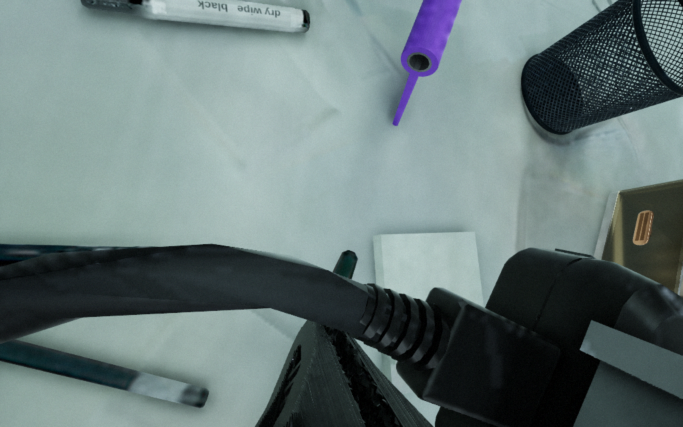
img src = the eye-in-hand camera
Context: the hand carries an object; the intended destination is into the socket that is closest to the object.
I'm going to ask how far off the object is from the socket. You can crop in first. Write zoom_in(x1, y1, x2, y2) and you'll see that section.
zoom_in(250, 0, 550, 300)
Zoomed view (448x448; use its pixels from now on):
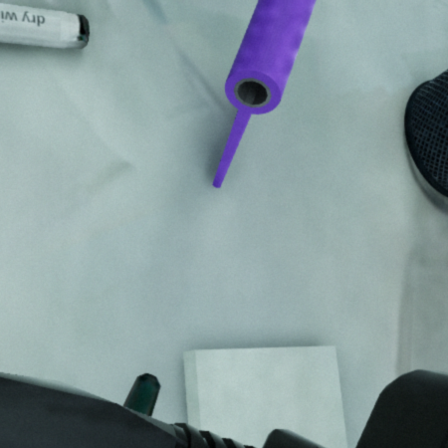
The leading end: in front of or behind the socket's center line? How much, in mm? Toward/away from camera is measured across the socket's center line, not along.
6.1 mm behind
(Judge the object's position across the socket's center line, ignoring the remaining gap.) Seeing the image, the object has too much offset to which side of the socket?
The right
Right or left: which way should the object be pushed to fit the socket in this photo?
It should be pushed to the left.
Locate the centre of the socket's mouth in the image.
(252, 93)
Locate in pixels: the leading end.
(151, 375)
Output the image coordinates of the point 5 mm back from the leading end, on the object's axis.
(145, 390)
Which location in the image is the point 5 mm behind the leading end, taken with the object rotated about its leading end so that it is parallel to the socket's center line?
(145, 390)
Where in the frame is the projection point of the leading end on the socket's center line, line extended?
(147, 370)
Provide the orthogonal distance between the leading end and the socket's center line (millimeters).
6.3
